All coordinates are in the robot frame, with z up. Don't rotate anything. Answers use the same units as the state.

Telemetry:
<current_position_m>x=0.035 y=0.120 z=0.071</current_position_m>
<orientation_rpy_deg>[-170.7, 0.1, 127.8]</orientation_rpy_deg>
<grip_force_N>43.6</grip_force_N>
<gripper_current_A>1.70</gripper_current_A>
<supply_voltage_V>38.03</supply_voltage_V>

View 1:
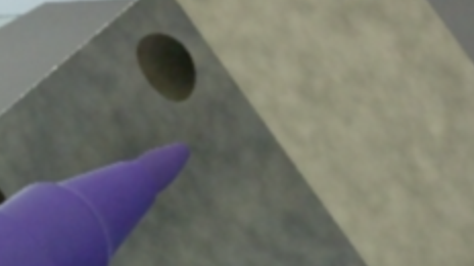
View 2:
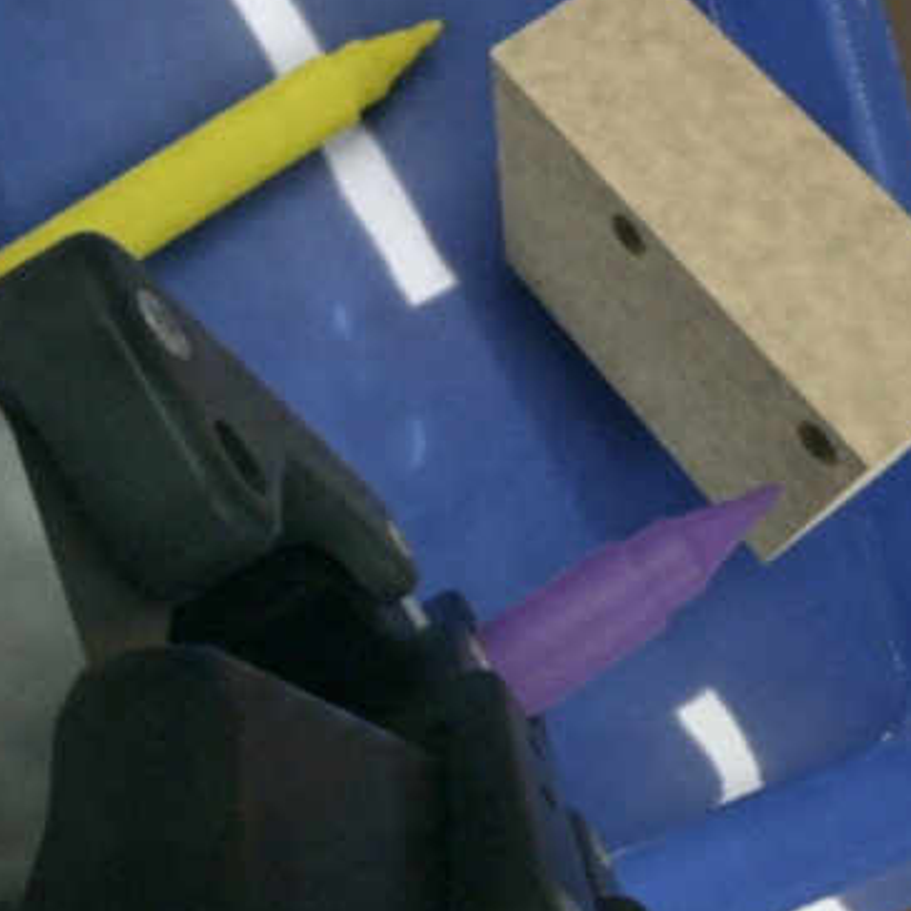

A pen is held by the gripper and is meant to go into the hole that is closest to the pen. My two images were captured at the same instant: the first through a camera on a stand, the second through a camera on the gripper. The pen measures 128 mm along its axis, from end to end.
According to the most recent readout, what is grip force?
43.6 N
